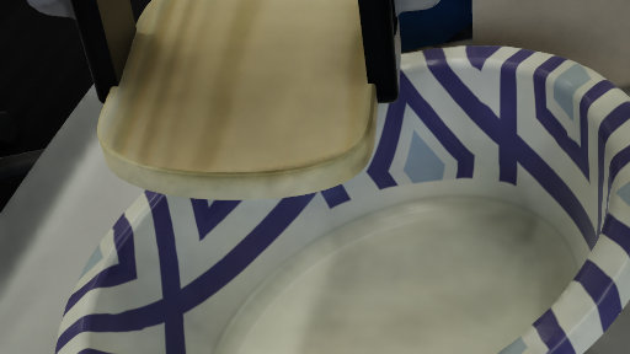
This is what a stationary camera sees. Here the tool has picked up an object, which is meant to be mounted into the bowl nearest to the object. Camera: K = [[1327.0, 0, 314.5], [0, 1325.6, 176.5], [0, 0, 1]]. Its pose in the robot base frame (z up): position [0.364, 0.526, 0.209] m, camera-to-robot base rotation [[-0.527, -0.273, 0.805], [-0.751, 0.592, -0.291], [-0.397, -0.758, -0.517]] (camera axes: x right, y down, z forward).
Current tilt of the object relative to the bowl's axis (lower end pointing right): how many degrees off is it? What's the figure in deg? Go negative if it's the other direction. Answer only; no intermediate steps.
-13

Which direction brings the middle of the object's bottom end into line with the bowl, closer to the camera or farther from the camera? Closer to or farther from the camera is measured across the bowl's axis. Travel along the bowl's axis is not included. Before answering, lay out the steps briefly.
Lower end at (249, 100), bowl at (337, 230)
Gap along the axis ≈ 23.3 mm
Pushed straight in, it lands at (287, 172)
Its miss has a component of 74.6 px farther from the camera
Scale that way ≈ 2.17 px/mm
Offset = 74.6 / 2.17 = 34.4 mm
Final answer: closer

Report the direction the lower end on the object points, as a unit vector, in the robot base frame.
[0.32, 0.14, -0.94]

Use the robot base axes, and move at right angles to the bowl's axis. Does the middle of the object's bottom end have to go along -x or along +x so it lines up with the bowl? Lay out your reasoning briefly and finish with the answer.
Move right ≈ 3.9 mm, along [-0.33, -0.94, 0.00]
Move farther from the camera ≈ -34.5 mm, along [0.94, -0.33, 0.00]
x: 3.9 × -0.33 + -34.5 × 0.94 = -33.7 mm
Final answer: -x

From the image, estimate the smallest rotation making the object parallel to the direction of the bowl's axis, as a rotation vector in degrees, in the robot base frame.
[-8, 18, 0]

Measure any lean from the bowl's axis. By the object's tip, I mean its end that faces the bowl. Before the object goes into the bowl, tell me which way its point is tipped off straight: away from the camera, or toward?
Away

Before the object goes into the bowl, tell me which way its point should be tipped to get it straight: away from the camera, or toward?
Toward

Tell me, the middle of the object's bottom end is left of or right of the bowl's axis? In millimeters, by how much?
left, 3.9 mm

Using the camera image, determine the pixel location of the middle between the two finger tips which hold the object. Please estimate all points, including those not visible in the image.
(254, 97)

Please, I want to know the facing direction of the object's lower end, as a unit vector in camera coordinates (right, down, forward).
[0.10, 0.71, 0.70]

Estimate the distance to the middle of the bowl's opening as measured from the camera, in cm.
30.9 cm

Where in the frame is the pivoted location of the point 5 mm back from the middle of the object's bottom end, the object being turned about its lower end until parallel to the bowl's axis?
(240, 84)
